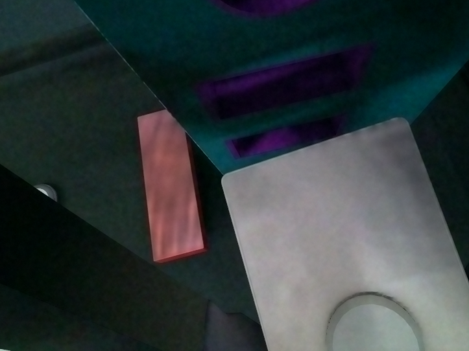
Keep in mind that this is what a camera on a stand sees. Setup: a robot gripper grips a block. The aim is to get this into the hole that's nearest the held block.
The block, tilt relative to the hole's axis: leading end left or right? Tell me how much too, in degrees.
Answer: 1.4 degrees left
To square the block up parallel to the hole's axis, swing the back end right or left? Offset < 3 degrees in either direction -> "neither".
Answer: neither
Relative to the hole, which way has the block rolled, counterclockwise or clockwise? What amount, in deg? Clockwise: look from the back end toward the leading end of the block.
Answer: 8.3 degrees counterclockwise
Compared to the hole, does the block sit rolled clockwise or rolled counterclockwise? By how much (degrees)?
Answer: 8.3 degrees counterclockwise
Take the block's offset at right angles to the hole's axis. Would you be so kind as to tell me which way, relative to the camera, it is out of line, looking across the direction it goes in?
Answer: Toward the camera
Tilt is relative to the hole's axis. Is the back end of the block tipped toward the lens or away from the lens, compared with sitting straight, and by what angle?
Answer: Away from the lens, 12.9°
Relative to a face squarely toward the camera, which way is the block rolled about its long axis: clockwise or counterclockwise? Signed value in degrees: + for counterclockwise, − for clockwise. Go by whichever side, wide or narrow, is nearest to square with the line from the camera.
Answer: +0.7
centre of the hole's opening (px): (285,87)
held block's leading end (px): (311,144)
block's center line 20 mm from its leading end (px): (340,235)
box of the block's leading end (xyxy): [220, 114, 405, 168]
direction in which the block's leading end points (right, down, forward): [-0.27, -0.94, 0.21]
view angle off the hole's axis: 64.1 degrees
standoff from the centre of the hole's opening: 17.5 mm
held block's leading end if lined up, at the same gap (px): (303,151)
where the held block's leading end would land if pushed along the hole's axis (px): (292,77)
